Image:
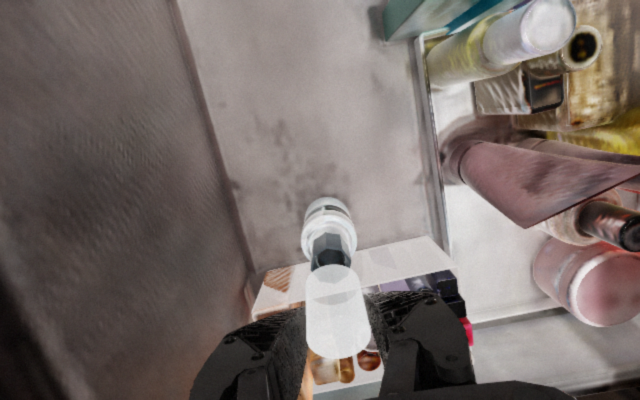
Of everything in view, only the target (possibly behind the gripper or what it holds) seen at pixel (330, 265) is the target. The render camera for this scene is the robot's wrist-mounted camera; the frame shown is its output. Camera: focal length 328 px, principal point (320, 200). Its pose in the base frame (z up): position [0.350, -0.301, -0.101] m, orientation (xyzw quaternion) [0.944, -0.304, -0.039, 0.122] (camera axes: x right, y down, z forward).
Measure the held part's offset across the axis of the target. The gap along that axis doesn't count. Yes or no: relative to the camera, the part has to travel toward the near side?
Yes

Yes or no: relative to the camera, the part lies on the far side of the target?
Yes

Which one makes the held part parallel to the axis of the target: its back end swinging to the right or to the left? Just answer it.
left

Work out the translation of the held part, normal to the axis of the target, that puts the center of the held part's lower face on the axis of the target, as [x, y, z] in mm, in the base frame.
[2.2, 4.0, 0.0]

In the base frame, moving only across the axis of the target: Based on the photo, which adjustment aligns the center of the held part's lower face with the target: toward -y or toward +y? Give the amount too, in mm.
+y, 4 mm

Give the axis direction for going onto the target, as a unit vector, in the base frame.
[0.00, 0.00, -1.00]

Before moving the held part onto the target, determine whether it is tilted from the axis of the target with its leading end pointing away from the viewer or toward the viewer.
toward

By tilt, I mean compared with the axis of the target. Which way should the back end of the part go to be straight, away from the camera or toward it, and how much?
Toward the camera, 15 degrees.

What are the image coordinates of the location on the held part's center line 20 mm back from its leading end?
(335, 313)

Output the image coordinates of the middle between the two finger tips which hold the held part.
(336, 308)

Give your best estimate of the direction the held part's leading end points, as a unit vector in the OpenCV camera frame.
[-0.05, -0.48, 0.87]

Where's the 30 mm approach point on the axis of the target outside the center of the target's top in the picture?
(332, 290)

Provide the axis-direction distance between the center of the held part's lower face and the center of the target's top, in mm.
17 mm

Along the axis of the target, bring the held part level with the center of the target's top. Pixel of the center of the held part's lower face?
(331, 272)

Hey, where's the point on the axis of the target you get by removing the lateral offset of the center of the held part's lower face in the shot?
(331, 278)
